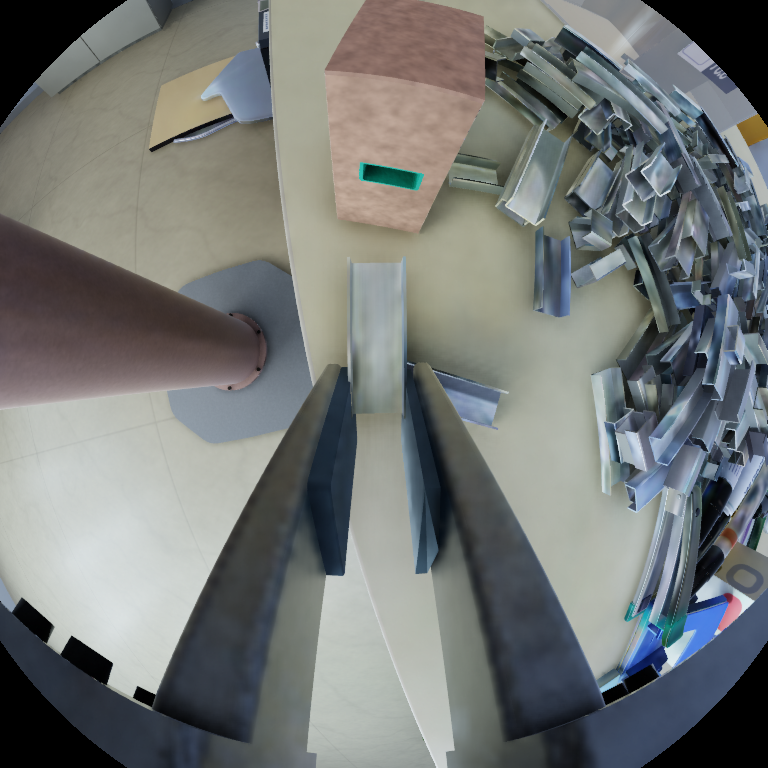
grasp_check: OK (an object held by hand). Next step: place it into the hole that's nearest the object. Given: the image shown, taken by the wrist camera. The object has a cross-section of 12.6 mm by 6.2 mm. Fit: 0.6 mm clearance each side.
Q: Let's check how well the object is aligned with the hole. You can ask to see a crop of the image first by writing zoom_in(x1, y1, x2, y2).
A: zoom_in(220, 120, 560, 460)
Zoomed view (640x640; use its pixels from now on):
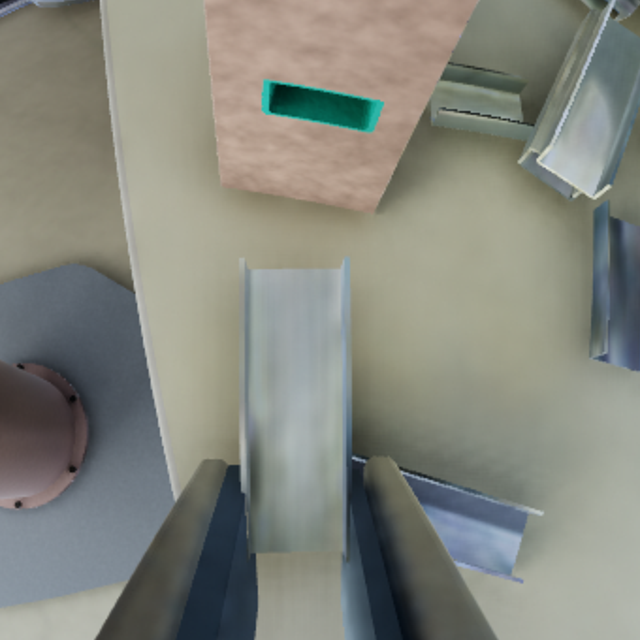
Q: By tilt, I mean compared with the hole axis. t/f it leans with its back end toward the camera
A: false
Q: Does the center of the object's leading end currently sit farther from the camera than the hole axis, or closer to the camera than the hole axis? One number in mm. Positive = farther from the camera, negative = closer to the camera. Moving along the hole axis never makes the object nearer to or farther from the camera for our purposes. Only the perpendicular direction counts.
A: -0.3
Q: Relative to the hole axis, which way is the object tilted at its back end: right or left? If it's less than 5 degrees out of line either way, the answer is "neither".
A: Right
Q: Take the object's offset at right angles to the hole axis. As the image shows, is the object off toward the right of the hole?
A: Yes
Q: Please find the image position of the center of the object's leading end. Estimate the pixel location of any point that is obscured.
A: [294, 263]
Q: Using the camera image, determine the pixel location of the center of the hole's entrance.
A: [320, 106]
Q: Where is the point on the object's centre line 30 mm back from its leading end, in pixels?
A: [296, 514]
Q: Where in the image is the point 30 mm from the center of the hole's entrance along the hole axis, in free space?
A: [279, 312]
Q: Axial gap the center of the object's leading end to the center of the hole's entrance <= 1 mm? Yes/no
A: No
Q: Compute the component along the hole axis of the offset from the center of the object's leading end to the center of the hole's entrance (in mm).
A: 23.7 mm
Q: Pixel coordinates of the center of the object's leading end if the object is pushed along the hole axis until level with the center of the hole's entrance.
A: [325, 106]
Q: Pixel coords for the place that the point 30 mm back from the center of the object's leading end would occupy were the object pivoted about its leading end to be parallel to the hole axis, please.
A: [250, 513]
